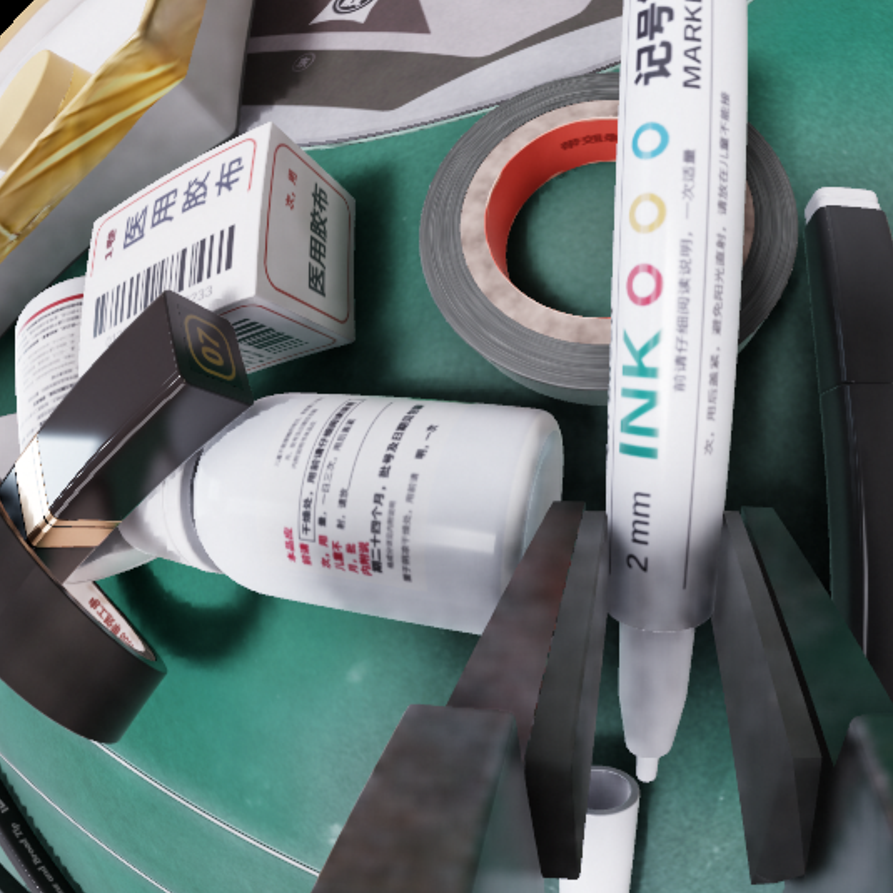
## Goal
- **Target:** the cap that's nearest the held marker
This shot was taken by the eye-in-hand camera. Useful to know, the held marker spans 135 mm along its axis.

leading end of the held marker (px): (646, 779)
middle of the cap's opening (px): (598, 788)
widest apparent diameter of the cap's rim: 63 px
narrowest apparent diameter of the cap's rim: 39 px
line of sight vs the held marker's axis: 45.6 deg
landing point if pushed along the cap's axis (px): (643, 807)

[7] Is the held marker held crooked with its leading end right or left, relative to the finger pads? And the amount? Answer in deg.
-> left, 0.9 deg

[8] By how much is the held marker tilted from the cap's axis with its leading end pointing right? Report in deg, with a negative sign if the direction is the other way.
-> +1.0

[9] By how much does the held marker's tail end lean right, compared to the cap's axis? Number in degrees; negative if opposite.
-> -1.0

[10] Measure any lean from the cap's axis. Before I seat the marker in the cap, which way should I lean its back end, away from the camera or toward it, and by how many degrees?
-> Away from the camera, by 7.0 degrees.

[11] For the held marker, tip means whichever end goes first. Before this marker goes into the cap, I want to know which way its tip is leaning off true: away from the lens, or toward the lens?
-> Away from the lens

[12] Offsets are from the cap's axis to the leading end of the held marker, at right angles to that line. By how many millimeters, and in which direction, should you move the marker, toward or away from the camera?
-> 4 mm away from the camera

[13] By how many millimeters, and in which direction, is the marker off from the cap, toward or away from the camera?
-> 4 mm toward the camera
